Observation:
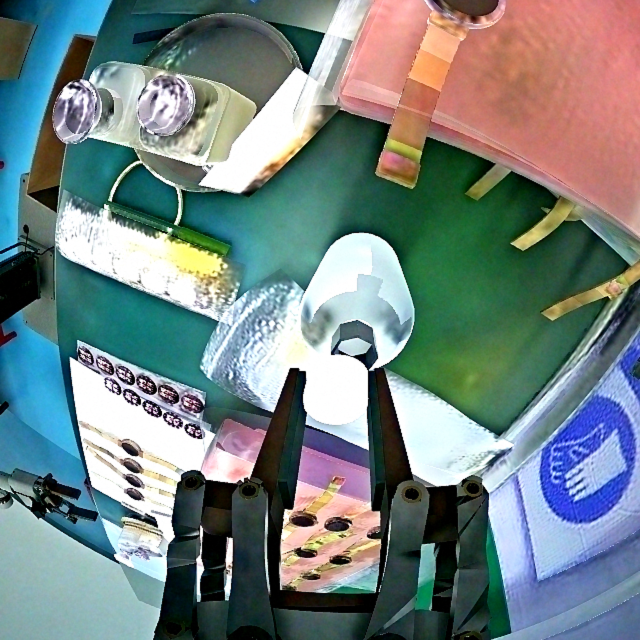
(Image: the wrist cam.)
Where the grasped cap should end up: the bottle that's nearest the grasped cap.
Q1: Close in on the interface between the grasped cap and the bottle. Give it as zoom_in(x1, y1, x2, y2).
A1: zoom_in(260, 320, 390, 450)
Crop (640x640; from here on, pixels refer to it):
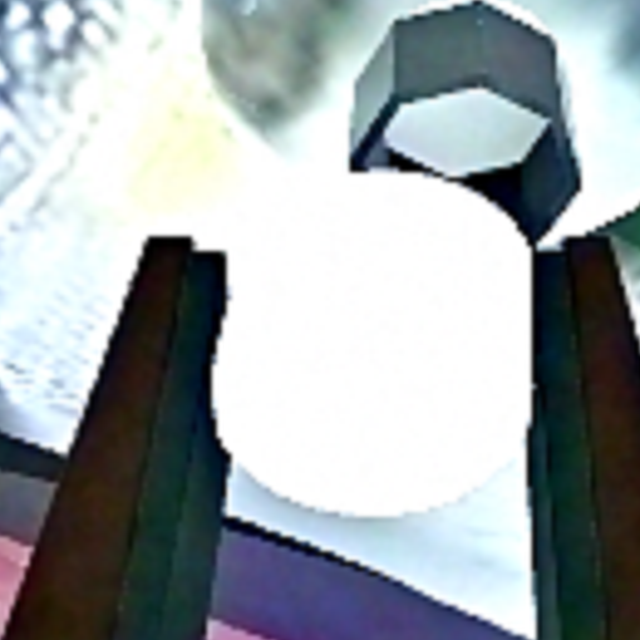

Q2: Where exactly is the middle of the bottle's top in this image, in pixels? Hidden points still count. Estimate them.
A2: (467, 174)

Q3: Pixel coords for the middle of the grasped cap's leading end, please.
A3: (386, 283)

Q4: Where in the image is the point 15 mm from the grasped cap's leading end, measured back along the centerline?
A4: (380, 402)

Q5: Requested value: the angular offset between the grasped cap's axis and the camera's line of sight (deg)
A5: 45 degrees

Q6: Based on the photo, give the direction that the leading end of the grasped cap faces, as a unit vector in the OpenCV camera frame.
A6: [0.07, -0.57, 0.82]

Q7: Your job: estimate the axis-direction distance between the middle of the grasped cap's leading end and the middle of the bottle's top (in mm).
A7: 12.5 mm

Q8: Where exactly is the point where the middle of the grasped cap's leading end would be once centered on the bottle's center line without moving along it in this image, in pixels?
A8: (468, 250)

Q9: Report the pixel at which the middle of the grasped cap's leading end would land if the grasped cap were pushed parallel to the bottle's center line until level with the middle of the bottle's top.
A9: (390, 206)

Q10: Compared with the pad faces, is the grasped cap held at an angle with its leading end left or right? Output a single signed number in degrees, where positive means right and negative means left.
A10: 1

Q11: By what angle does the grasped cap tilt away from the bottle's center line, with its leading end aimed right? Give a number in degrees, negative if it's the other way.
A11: 0

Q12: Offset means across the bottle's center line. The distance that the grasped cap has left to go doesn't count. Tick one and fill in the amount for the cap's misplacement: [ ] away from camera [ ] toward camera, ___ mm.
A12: Away from camera, 4.0 mm

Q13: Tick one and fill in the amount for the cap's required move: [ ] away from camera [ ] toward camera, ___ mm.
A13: Toward camera, 4.0 mm

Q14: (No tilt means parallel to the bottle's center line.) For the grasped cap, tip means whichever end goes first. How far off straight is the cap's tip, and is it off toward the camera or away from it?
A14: 7°, toward the camera

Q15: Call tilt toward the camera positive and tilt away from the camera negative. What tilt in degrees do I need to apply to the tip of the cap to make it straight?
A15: -7°
